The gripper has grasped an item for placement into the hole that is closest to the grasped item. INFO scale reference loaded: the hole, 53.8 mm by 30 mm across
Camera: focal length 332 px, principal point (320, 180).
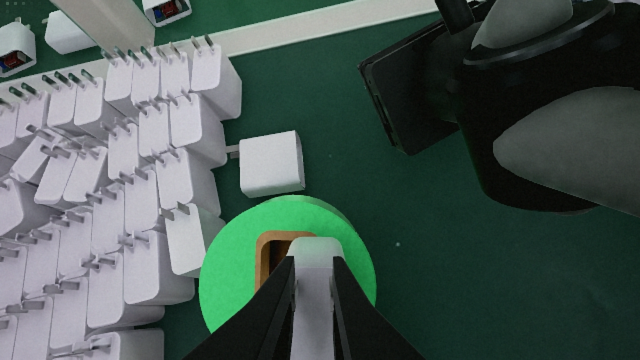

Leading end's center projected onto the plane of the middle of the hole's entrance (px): (315, 280)

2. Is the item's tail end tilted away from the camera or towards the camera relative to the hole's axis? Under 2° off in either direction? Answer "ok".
ok

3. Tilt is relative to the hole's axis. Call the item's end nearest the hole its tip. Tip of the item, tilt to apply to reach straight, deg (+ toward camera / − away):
-2°
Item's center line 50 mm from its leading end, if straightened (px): (314, 330)
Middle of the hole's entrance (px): (287, 289)
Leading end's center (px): (315, 285)
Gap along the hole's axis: 9 mm
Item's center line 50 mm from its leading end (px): (313, 334)

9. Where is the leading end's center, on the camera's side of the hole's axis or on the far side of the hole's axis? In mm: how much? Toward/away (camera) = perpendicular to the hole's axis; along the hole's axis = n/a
Camera's side, 8 mm

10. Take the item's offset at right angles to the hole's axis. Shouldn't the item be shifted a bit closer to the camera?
No
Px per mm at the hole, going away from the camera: 1.8
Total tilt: 2°
